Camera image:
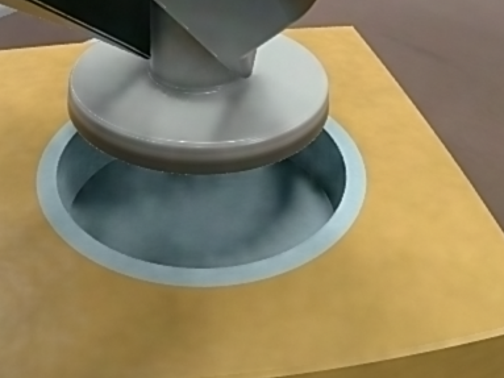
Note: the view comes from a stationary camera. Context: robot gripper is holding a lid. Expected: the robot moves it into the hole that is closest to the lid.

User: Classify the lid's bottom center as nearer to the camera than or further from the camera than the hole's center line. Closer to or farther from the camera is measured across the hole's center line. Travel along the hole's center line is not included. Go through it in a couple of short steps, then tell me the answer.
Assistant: Bottom at (198, 94), hole at (201, 160)
Gap along the axis ≈ 7.9 mm
Pushed straight in, it lands at (198, 122)
Its miss has a component of 38.3 px further from the camera
Scale that way ≈ 2.5 px/mm
Offset = 38.3 / 2.5 = 15.3 mm
Final answer: further
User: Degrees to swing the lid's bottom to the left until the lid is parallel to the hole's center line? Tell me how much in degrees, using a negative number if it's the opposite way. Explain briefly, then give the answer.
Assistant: Bottom at (198, 94)
10 mm back along its center line: (198, 56)
If it were straight, that would be at (197, 56)
The difference has a component of 0.9 px to the right
At about 4.4 px/mm, that's 0.9 / 4.4 = 0.2 mm
Its back end leans asin(0.2 / 10) = 1° that way, so its bottom points to the left
Final answer: -1
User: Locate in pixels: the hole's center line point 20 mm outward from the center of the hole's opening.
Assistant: (200, 82)
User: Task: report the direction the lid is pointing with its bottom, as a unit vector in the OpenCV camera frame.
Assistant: [0.05, 0.83, 0.55]
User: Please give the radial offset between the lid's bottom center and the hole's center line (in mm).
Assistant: 15.4 mm
